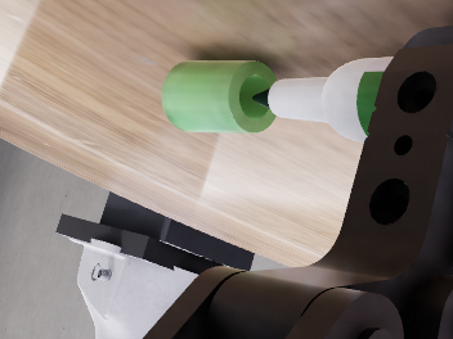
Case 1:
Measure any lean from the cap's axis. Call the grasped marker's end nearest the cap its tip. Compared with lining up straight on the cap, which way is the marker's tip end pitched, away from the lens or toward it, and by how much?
Away from the lens, 3.5°
